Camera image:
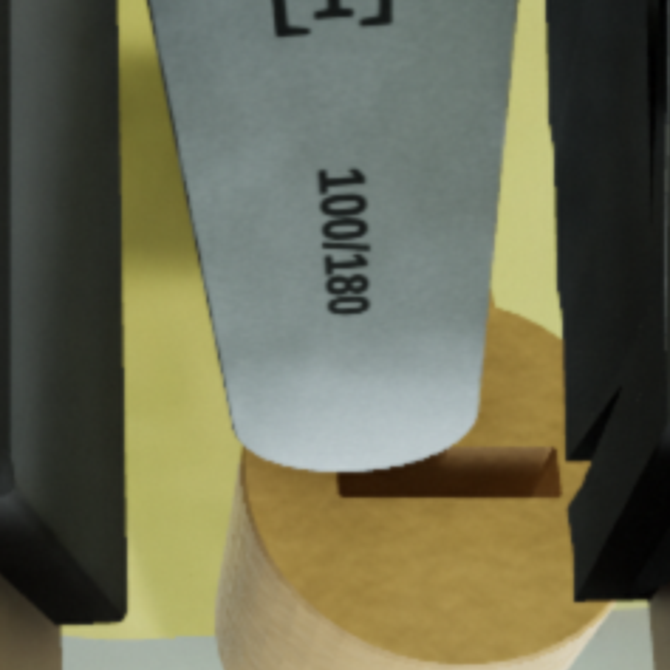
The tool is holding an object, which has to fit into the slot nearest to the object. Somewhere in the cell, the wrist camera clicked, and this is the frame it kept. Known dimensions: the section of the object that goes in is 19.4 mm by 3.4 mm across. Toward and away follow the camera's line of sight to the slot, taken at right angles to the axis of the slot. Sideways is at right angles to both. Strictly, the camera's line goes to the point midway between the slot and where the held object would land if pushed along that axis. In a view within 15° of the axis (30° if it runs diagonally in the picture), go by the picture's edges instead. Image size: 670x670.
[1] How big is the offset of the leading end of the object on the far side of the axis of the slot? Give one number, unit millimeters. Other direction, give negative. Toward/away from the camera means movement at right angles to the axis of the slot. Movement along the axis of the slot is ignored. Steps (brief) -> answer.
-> Leading end at (356,453), slot at (448,471)
Gap along the axis ≈ 17.1 mm
Pushed straight in, it lands at (331,535)
Its miss has a component of 100.2 px closer to the camera
Scale that way ≈ 9.57 px/mm
Offset = 100.2 / 9.57 = 10.5 mm
So: -10.5
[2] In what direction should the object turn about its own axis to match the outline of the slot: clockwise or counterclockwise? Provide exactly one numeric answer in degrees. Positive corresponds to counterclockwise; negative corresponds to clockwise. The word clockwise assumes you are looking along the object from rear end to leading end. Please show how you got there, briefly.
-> Across its leading end, its midline runs from (295,457) to (417,449)
Matched to the slot, that would run from (295,457) to (417,449)
So it's rolled about 0°
So: 0
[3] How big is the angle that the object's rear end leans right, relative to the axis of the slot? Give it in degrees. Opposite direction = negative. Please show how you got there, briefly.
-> Leading end at (356,453)
50 mm back along its center line: (337,100)
If it were straight, that would be at (472,73)
The difference has a component of 116.4 px left
At about 17.16 px/mm, that's 116.4 / 17.16 = 6.8 mm
Its rear end leans asin(6.8 / 50) = 8° that way, so its leading end points right
So: -8
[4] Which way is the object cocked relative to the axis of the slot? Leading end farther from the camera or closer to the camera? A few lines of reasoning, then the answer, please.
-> If it were straight, the object would be seen about 28° from end-on
It's seen about 24° from end-on
Its rear end leans 28 - 24 = 4° closer to the camera, so its leading end points farther from the camera
So: Farther
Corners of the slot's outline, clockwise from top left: (335,445), (556,446), (562,498), (338,497)
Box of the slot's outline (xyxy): [335, 445, 562, 498]
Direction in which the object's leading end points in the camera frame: [0.08, 0.39, 0.92]
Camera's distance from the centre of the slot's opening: 16.9 cm
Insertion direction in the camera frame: [-0.08, 0.43, 0.90]
